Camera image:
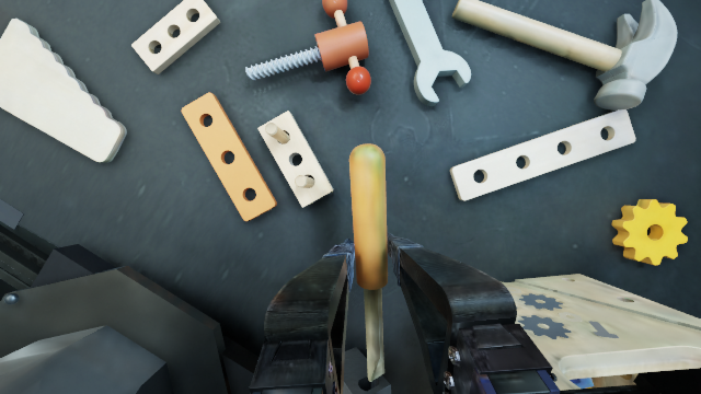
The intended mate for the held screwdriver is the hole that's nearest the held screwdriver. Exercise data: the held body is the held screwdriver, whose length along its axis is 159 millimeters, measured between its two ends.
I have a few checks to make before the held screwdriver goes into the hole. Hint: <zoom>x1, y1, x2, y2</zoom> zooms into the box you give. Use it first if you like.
<zoom>320, 274, 440, 394</zoom>
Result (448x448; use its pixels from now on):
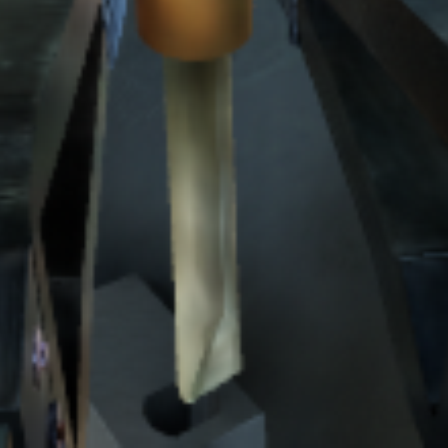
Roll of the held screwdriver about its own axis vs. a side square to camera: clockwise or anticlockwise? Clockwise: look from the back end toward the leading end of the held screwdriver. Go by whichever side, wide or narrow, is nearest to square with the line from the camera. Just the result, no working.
Anticlockwise
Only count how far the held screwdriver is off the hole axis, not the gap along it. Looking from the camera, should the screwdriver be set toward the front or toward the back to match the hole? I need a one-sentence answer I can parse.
It should be set toward the back.
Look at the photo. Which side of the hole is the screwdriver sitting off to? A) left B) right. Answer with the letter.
B
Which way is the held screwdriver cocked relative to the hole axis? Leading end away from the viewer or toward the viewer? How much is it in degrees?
Away, 13°
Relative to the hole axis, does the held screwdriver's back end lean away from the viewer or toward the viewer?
Toward
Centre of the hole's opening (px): [182, 405]
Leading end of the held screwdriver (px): [210, 382]
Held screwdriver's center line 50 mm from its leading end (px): [200, 157]
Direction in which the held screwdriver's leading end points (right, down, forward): [0.06, 0.97, 0.24]
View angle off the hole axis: 50°
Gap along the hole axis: 7.9 mm
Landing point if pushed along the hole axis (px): [211, 423]
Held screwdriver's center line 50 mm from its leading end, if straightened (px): [199, 119]
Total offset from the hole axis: 6.9 mm
